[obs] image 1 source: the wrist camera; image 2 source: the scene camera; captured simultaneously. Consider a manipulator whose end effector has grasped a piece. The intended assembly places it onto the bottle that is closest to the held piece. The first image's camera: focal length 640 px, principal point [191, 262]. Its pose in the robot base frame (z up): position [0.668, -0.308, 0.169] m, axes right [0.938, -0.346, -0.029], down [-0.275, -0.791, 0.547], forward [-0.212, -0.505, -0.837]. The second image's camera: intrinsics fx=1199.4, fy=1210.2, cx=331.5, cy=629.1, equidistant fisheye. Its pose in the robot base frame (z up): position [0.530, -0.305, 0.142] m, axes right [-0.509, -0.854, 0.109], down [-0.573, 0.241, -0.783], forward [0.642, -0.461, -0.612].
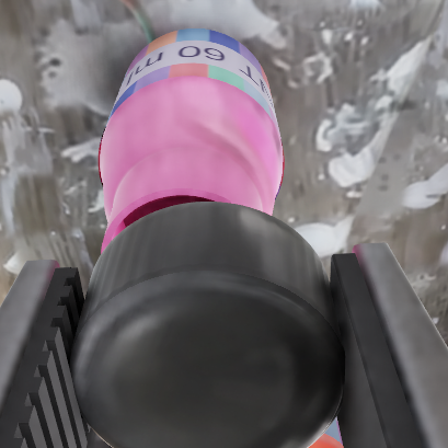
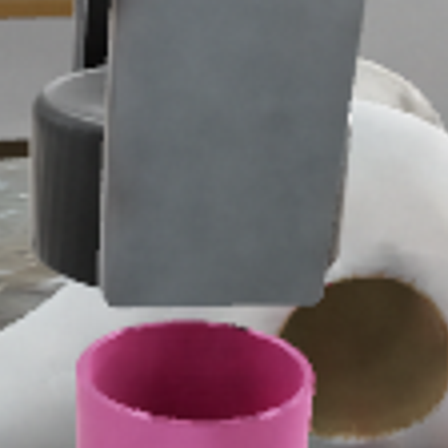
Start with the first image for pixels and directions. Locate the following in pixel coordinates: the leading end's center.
[208, 307]
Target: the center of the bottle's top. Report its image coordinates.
[184, 263]
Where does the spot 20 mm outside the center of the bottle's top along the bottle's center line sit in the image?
[178, 340]
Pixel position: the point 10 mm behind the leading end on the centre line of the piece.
[208, 352]
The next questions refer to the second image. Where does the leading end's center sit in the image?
[184, 240]
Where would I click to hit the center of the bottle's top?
[195, 368]
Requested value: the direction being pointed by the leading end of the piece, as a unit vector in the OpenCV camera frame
[-0.10, 0.78, 0.62]
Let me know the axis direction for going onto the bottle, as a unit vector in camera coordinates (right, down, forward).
[-0.11, 0.78, 0.61]
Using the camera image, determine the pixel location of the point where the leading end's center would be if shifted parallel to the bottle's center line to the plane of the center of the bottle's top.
[178, 352]
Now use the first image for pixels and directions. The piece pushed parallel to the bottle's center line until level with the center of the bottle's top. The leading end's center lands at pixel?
[209, 255]
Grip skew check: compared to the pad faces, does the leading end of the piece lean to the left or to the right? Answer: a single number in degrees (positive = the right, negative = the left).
0
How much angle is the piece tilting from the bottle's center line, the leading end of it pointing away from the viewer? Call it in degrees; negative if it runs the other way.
0
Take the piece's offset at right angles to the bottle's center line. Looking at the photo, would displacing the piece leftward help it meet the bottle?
Yes
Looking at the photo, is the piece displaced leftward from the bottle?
No
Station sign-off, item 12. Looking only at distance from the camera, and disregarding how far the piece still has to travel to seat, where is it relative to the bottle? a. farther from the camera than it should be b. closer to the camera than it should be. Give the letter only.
b
